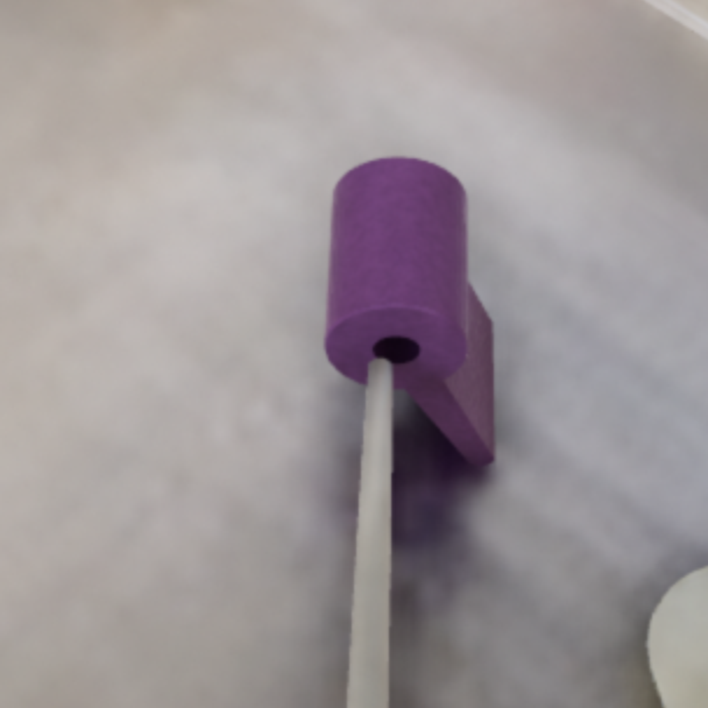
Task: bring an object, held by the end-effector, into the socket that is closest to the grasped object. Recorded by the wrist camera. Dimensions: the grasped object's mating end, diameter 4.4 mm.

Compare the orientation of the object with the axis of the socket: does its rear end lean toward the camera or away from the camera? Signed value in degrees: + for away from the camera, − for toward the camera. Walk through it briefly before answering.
Leading end at (380, 362)
50 mm back along its center line: (369, 661)
If it were straight, that would be at (370, 677)
The difference has a component of 14.6 px toward the camera
At about 3.23 px/mm, that's 14.6 / 3.23 = 4.5 mm
Its rear end leans asin(4.5 / 50) = 5° that way, so its leading end points away from the camera
=> -5
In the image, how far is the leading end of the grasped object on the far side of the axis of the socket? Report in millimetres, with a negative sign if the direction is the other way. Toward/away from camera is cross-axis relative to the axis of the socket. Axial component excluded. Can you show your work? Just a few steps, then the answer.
Leading end at (380, 362), socket at (396, 350)
Gap along the axis ≈ 1.1 mm
Pushed straight in, it lands at (380, 356)
Its miss has a component of 7.1 px away from the camera
Scale that way ≈ 3.87 px/mm
Offset = 7.1 / 3.87 = 1.8 mm
=> 1.8
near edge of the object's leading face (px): (380, 355)
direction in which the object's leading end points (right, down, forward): [-0.03, -0.75, 0.66]
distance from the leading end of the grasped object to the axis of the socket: 3.0 mm
